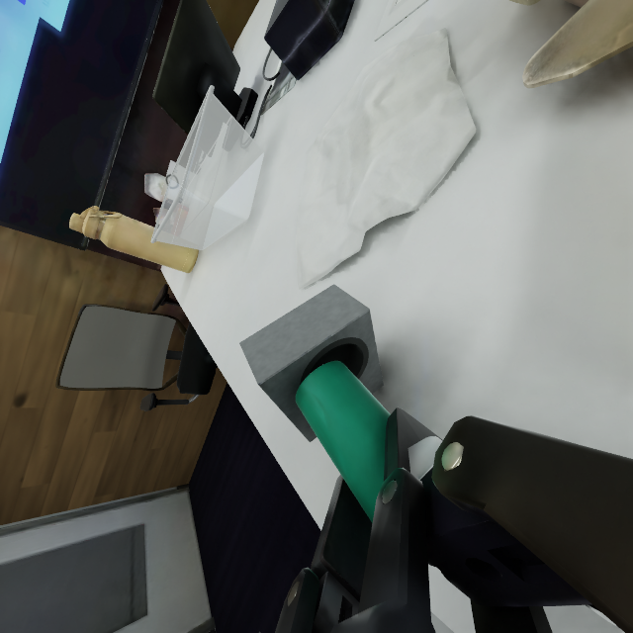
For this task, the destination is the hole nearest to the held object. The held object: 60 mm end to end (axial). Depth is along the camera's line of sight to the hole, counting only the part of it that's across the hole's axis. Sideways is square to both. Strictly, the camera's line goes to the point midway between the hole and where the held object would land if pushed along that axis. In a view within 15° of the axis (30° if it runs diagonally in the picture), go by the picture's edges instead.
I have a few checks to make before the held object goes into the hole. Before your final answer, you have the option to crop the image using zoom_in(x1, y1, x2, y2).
zoom_in(210, 280, 430, 500)
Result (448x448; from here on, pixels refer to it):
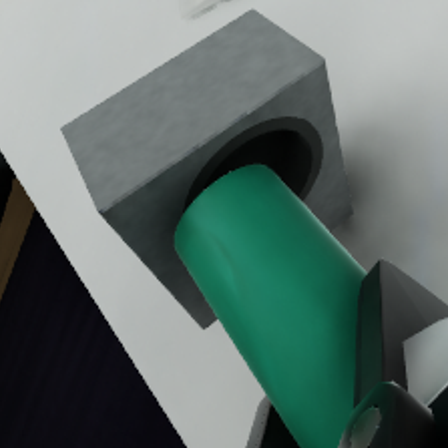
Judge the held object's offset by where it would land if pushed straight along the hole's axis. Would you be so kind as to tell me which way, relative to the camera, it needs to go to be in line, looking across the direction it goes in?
Away from the camera
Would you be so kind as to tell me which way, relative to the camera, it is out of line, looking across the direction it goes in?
Toward the camera
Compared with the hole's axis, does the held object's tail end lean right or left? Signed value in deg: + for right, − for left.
1
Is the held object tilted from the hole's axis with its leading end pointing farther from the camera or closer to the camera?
closer
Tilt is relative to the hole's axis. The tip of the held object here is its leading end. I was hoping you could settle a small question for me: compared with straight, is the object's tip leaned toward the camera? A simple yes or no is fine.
Yes
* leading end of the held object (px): (226, 209)
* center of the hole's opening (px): (258, 188)
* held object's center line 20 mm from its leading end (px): (277, 276)
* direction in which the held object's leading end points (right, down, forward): [-0.55, -0.55, 0.62]
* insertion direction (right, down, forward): [-0.49, -0.48, 0.72]
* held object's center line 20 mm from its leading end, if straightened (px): (272, 273)
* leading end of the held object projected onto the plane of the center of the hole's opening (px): (221, 203)
